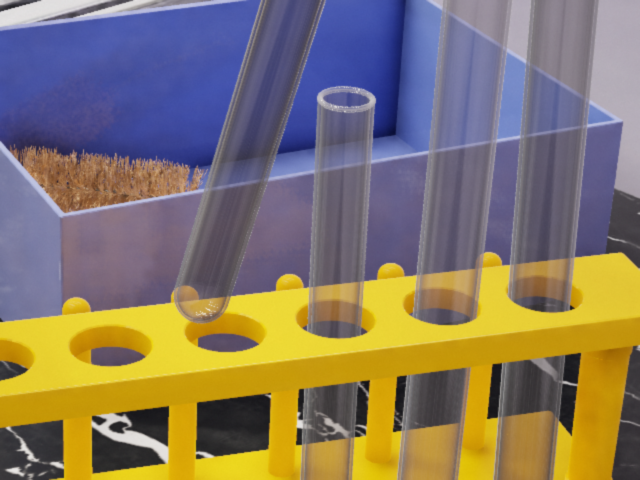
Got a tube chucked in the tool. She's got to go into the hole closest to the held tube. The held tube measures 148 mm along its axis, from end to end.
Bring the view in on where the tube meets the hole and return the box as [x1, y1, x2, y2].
[30, 50, 380, 400]
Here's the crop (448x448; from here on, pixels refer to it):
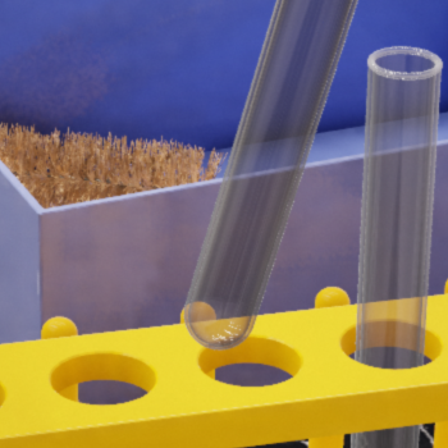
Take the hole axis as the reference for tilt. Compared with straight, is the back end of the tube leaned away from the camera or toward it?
Toward the camera
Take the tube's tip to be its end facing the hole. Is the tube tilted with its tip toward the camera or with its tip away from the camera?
It's tilted 6° with its tip away from the camera.
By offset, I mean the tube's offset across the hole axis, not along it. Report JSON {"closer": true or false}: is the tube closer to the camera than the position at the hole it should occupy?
{"closer": true}
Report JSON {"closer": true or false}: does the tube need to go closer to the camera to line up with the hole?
{"closer": false}
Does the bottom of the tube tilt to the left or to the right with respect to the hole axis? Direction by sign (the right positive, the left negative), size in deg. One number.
-13
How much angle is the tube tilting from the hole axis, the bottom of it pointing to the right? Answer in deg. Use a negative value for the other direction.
-13
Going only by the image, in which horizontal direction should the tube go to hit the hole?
Rightward
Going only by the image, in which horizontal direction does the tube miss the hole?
Leftward
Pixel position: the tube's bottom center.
[211, 342]
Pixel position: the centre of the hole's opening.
[250, 360]
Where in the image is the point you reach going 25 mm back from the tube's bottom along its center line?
[241, 246]
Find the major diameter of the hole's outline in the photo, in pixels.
103 px
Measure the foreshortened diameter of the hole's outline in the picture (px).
50 px
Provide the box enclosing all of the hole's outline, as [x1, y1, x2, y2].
[198, 335, 300, 385]
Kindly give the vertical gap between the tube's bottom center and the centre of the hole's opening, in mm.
5.9 mm
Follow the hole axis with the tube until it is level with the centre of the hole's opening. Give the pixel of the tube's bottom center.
[210, 366]
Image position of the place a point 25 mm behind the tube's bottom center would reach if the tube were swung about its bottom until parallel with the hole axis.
[213, 236]
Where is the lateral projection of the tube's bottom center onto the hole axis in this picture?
[250, 336]
